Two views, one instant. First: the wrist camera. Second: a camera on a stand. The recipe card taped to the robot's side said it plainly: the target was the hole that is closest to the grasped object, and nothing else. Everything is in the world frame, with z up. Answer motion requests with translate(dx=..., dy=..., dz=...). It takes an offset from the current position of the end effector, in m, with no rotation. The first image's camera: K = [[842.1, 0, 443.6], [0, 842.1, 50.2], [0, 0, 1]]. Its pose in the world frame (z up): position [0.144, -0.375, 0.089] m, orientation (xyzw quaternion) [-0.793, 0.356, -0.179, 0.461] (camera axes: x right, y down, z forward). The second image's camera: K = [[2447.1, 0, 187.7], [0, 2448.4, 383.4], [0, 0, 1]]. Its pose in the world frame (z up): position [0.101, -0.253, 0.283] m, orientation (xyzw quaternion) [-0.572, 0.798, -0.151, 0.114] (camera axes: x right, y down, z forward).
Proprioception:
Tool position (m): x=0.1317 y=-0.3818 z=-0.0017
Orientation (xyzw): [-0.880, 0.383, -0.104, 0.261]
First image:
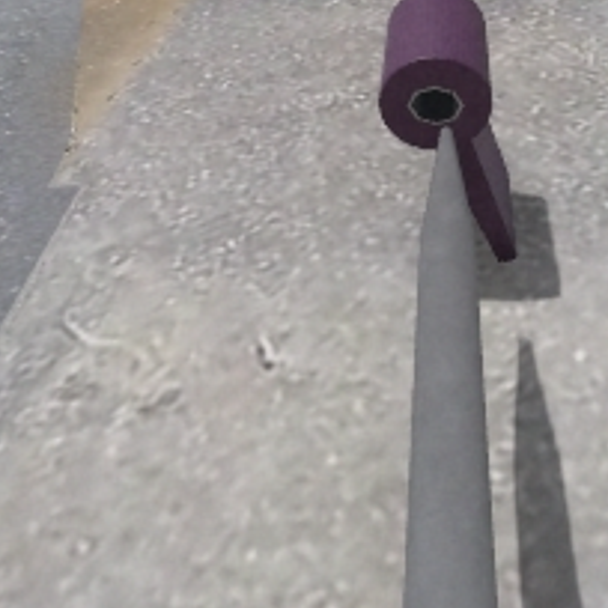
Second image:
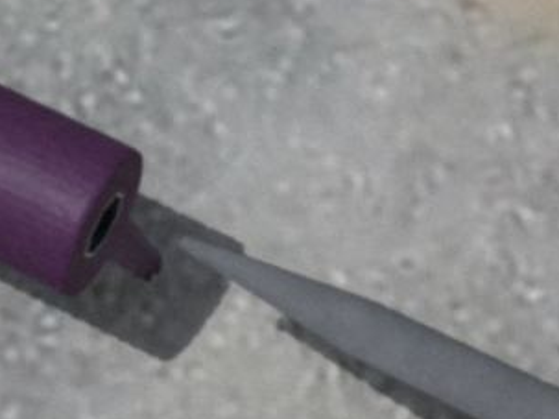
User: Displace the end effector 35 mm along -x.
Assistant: translate(dx=-0.0350, dy=0.0000, dz=0.0000)
